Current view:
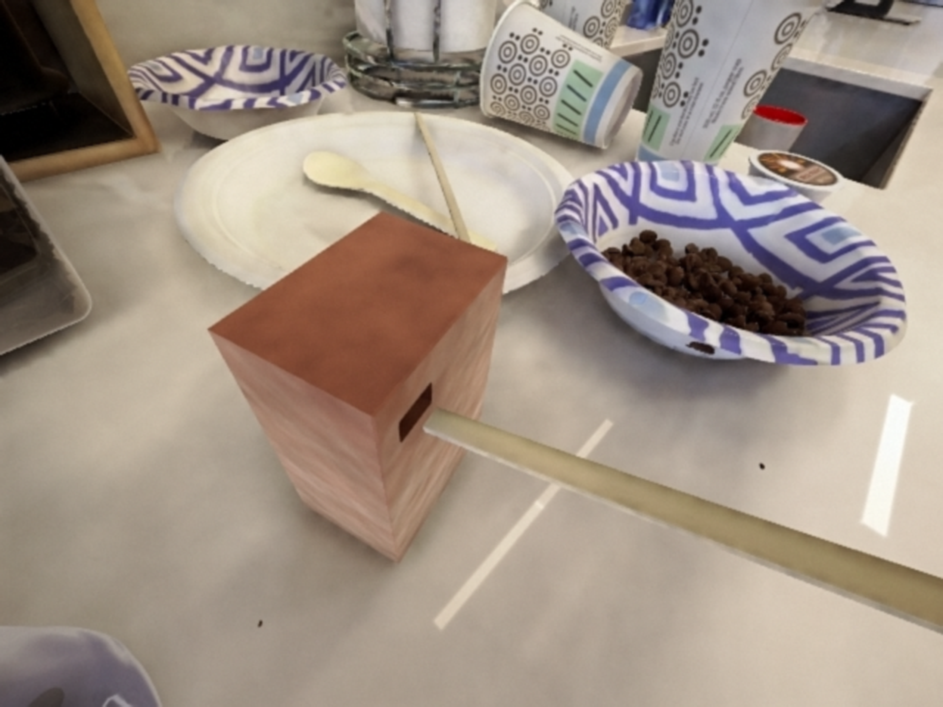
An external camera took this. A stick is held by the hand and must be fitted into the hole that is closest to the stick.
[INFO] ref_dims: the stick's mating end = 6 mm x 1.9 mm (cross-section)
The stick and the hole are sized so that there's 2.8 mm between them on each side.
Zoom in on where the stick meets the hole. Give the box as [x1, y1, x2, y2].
[330, 320, 540, 530]
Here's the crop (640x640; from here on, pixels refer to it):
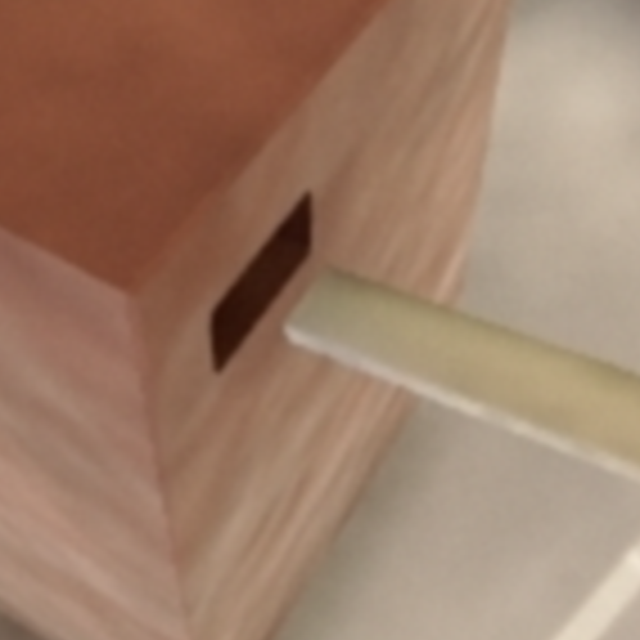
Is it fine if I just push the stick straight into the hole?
No. Tilt the stick's tail end 8° down in the image and 19° away from the camera, pivoting on its leading end. Twist it 6° clockwise, as seen from its tail end. Then guide it straight in.
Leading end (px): (308, 302)
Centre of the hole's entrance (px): (263, 281)
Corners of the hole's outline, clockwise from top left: (311, 184), (311, 251), (214, 379), (208, 315)
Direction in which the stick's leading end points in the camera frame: [-0.83, -0.16, 0.53]
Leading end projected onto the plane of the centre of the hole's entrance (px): (266, 281)
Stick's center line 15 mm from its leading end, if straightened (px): (519, 409)
